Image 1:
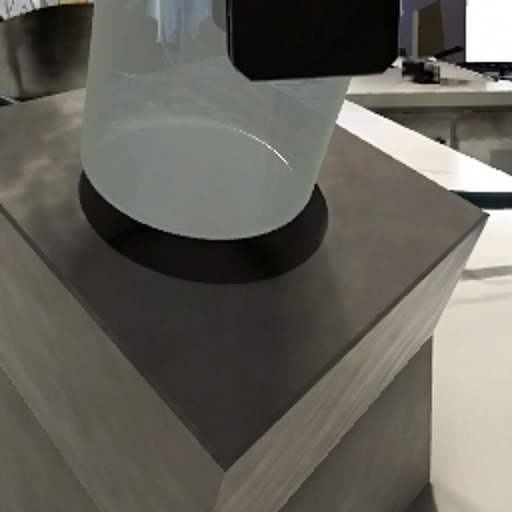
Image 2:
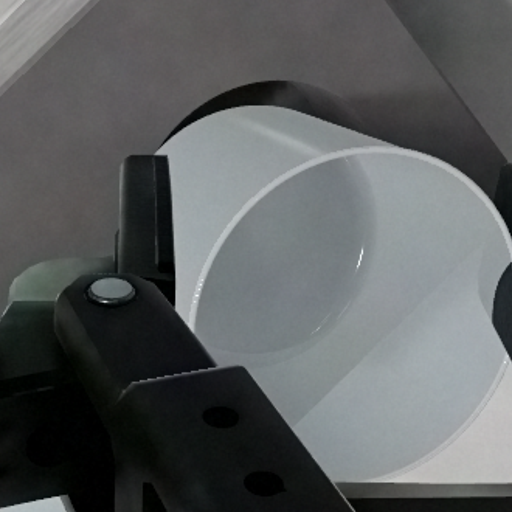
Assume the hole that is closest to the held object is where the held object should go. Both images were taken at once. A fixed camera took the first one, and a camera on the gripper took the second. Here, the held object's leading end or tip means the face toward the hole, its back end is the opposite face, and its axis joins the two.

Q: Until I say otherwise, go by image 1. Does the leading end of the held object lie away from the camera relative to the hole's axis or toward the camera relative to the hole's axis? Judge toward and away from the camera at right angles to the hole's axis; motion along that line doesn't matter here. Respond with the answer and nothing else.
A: away
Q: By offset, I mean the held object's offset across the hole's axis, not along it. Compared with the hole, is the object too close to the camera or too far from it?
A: Too far
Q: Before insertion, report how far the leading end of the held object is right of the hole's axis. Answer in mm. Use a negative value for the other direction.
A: -2.7
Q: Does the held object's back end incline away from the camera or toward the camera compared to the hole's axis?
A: away
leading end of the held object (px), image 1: (198, 168)
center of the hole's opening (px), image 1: (208, 189)
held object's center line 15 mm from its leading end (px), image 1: (212, 101)
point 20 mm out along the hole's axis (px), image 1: (226, 99)
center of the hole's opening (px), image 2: (269, 221)
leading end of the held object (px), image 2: (246, 238)
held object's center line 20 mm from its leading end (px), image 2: (288, 269)
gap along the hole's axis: 1.4 mm
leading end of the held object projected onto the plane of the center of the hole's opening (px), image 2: (243, 235)
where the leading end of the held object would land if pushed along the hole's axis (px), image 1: (197, 173)
